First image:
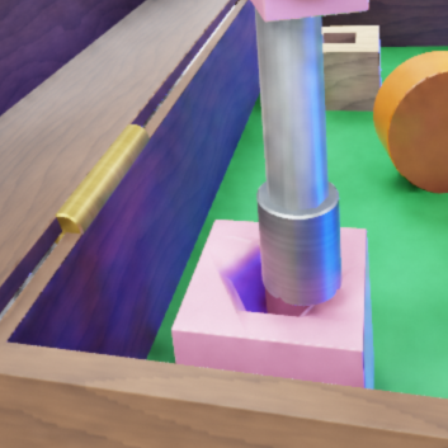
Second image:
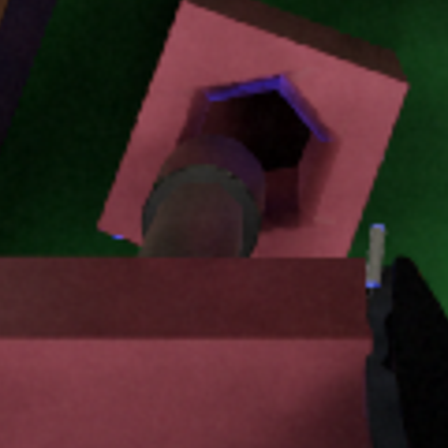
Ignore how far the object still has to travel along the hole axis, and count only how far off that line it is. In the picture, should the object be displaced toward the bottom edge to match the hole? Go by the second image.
No
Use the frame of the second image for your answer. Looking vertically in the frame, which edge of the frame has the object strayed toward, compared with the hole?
The bottom edge
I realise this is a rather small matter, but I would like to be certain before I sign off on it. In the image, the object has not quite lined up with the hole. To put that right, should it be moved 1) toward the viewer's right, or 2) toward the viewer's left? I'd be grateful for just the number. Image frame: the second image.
1
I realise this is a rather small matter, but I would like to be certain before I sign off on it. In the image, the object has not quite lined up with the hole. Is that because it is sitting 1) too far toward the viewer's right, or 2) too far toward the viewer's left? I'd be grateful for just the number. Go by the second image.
2
